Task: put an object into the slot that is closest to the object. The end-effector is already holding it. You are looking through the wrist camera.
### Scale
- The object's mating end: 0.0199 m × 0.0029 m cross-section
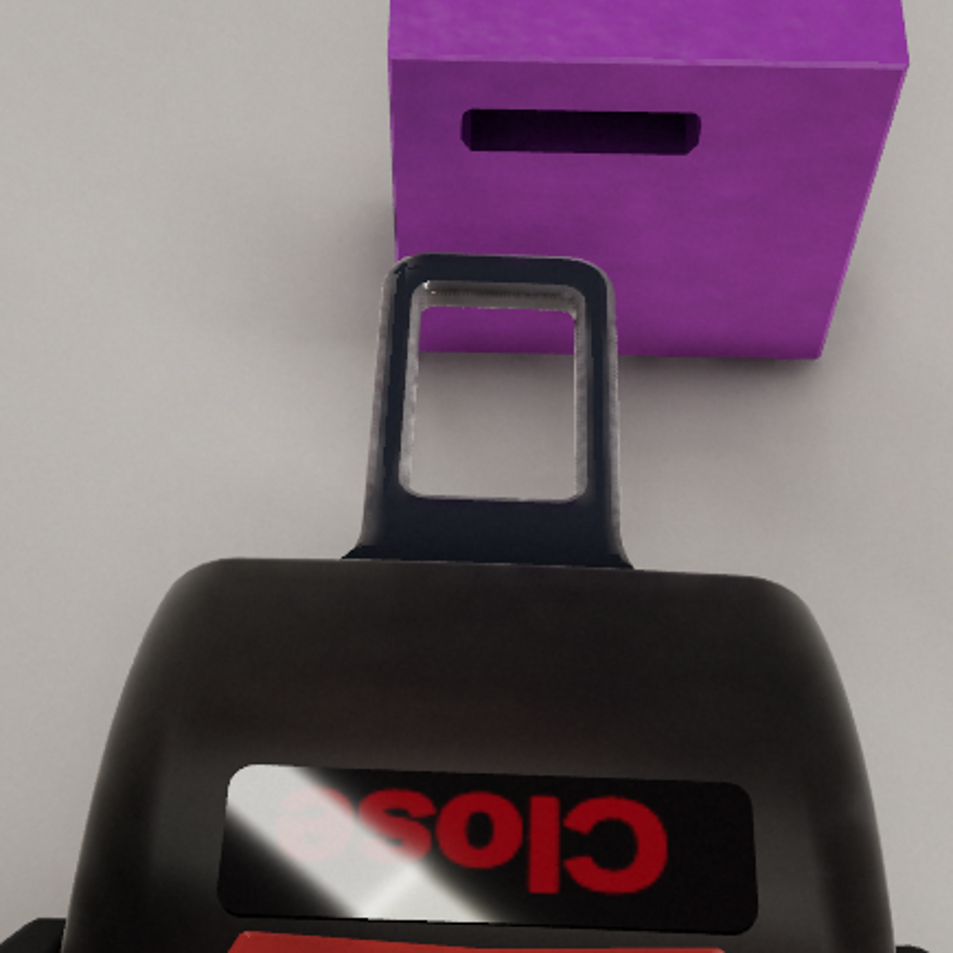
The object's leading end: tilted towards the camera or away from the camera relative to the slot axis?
Away

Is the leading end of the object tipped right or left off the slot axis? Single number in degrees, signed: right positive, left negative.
1

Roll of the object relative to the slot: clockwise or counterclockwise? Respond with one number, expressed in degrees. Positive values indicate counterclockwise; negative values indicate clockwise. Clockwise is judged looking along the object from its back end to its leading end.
0

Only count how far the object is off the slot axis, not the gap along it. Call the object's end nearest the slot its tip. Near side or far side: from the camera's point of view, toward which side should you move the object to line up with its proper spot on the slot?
Far side

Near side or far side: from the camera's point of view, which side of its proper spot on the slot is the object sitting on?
Near side

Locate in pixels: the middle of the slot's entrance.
(580, 132)

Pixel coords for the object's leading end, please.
(499, 263)

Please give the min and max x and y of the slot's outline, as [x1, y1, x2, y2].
[460, 108, 703, 155]

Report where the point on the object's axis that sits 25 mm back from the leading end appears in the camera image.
(493, 477)

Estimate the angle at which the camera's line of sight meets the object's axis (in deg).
41

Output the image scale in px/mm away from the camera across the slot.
7.8

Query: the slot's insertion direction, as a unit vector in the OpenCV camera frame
[0.01, -0.89, 0.45]

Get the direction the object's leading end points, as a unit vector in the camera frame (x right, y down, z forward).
[0.03, -0.81, 0.58]

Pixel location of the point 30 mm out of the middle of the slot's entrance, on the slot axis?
(585, 392)

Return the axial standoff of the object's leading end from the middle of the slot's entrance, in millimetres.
19.5

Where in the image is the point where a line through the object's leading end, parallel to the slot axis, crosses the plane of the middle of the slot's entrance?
(500, 96)

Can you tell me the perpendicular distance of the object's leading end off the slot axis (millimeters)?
8.7
